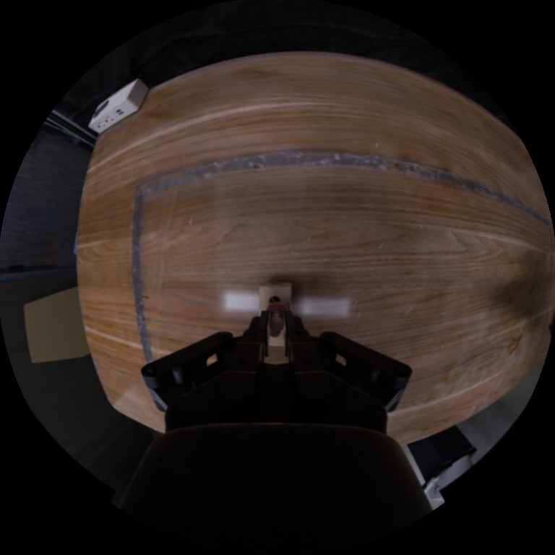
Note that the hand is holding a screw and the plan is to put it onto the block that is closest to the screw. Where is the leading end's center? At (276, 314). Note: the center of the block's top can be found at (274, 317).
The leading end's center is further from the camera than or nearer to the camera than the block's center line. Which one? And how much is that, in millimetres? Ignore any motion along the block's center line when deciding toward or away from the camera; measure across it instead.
nearer, 4.4 mm
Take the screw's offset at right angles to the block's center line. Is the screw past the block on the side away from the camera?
No
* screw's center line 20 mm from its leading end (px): (276, 320)
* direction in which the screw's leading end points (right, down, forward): [0.00, -0.06, 1.00]
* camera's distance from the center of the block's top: 18.5 cm
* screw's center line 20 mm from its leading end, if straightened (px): (274, 320)
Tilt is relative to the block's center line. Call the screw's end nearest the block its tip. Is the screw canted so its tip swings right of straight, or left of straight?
Left
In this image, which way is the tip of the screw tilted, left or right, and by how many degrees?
Left, 5 degrees
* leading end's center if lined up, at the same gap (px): (274, 318)
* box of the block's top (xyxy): [258, 285, 290, 346]
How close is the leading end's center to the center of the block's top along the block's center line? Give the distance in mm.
Can't tell exactly at this size: about 0 to 15 mm. A closer look would help.
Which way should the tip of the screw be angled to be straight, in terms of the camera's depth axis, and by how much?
Toward the camera, 4°
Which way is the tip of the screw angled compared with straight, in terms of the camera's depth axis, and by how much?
Away from the camera, 4°
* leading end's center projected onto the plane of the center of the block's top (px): (277, 313)
